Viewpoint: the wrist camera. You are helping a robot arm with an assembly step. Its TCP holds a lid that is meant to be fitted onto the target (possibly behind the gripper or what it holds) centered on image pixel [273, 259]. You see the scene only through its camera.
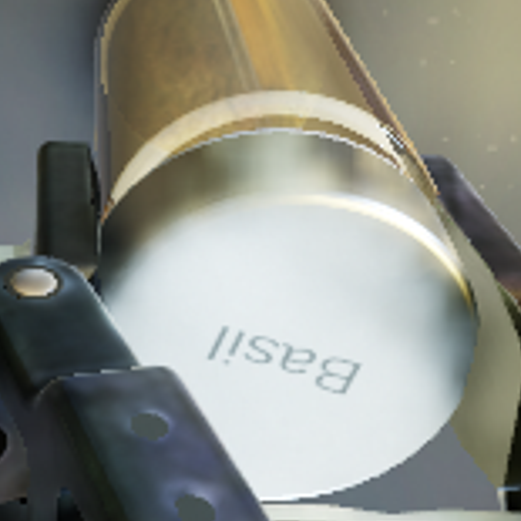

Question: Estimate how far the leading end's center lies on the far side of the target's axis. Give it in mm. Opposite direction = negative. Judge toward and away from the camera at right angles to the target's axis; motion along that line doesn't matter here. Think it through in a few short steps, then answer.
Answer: Leading end at (265, 283), target at (273, 259)
Gap along the axis ≈ 4.3 mm
Pushed straight on, it lands at (260, 265)
Its miss has a component of 2.0 px farther from the camera
Scale that way ≈ 7.04 px/mm
Offset = 2.0 / 7.04 = 0.3 mm
Final answer: 0.3

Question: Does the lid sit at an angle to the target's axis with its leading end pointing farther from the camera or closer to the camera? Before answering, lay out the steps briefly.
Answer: Leading end at (265, 283)
10 mm back along its center line: (278, 337)
If it were straight, that would be at (277, 329)
The difference has a component of 8.9 px farther from the camera
At about 7.56 px/mm, that's 8.9 / 7.56 = 1.2 mm
Its rear end leans asin(1.2 / 10) = 7° that way, so its leading end points closer to the camera
Final answer: closer

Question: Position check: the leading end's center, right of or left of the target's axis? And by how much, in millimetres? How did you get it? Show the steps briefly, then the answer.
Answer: Leading end at (265, 283), target at (273, 259)
Gap along the axis ≈ 4.3 mm
Pushed straight on, it lands at (260, 265)
Its miss has a component of 14.2 px left
Scale that way ≈ 8.02 px/mm
Offset = 14.2 / 8.02 = 1.8 mm
Final answer: 1.8 mm left
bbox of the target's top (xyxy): [102, 101, 444, 404]
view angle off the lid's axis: 39 degrees
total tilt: 7 degrees
